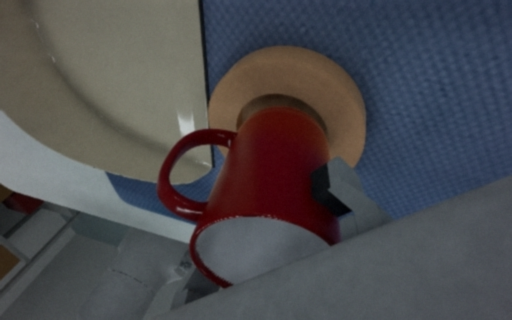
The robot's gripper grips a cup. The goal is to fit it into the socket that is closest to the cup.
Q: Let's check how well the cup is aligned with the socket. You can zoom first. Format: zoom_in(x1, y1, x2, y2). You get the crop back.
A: zoom_in(130, 20, 380, 270)
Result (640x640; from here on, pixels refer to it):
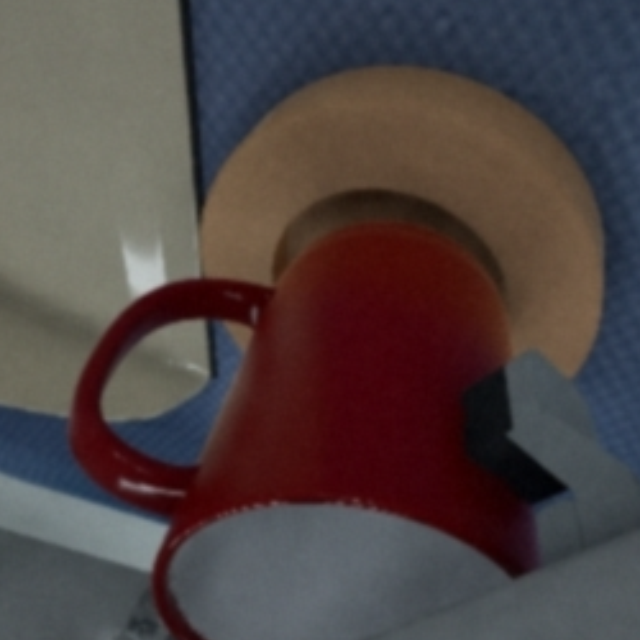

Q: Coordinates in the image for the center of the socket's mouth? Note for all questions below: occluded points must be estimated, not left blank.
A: (384, 298)

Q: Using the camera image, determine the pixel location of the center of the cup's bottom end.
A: (387, 317)

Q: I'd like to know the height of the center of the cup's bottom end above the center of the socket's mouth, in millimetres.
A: 8.6 mm

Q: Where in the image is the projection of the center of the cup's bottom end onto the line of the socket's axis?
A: (377, 316)

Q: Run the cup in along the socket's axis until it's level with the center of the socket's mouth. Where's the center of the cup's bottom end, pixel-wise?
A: (394, 299)

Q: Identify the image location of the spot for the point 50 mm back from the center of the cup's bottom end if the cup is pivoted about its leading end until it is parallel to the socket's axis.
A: (334, 449)

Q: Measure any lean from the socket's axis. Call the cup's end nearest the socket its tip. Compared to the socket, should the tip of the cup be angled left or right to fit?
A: Right.

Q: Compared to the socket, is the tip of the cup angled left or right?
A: Left.

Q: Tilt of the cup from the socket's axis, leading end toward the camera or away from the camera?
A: Away

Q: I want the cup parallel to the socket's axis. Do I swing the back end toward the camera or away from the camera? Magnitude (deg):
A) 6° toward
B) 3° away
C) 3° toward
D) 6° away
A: D
